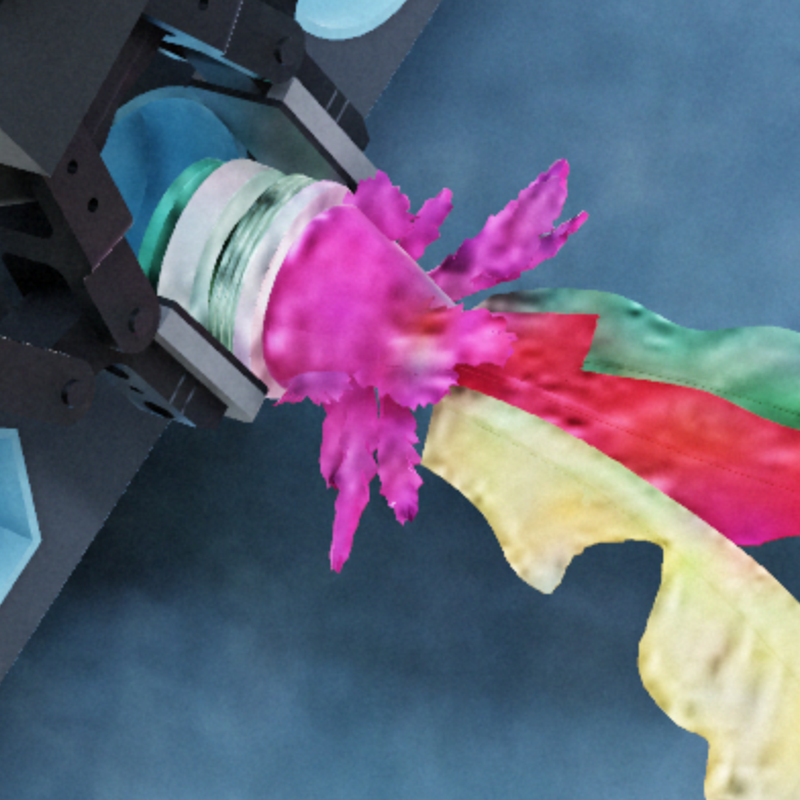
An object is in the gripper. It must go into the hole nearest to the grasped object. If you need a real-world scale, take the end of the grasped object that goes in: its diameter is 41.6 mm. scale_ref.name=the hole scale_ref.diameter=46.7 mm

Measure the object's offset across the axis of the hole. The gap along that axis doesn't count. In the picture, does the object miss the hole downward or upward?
It misses downward in the picture.
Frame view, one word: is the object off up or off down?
down
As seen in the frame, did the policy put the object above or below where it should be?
Below
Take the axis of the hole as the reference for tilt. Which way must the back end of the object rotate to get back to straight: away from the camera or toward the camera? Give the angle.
Toward the camera, 16°
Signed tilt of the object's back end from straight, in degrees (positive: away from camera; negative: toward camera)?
+16°
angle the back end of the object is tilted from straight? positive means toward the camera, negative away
-16°
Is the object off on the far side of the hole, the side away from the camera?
No
